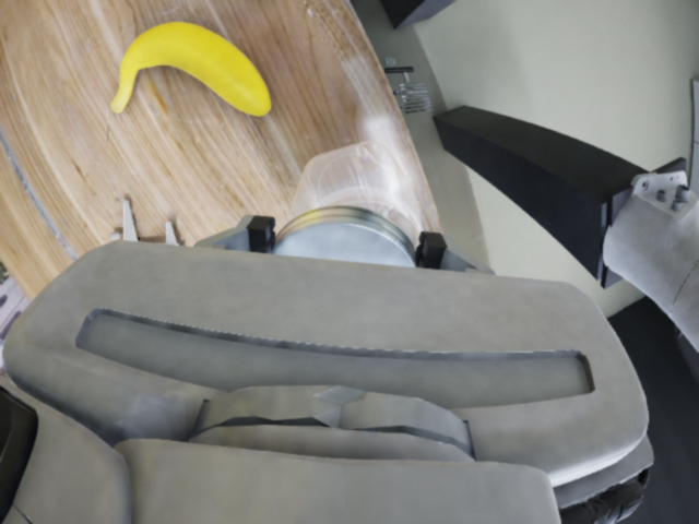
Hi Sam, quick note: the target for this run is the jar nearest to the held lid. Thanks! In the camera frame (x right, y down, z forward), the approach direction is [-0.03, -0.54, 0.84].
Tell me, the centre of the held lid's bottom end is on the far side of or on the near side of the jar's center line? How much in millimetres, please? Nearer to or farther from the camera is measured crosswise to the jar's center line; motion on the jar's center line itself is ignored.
1 mm to the near side

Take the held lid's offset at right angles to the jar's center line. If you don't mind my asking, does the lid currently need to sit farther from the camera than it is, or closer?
farther

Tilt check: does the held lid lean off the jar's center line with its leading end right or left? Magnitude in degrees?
4° right

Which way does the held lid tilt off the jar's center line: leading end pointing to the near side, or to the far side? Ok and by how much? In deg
5° to the near side

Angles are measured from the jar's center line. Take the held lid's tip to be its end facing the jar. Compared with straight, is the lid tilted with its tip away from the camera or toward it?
It's tilted with its tip toward the camera.

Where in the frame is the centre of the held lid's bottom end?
(342, 271)

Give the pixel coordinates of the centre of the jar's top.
(363, 259)

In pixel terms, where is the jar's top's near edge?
(360, 199)

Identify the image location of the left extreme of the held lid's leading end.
(270, 272)

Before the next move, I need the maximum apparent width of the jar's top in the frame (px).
127

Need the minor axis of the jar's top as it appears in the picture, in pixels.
107

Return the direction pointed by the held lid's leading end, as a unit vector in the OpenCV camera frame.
[0.04, -0.62, 0.79]

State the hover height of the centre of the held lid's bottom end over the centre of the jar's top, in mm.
13

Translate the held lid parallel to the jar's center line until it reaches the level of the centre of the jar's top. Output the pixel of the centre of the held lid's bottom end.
(342, 258)
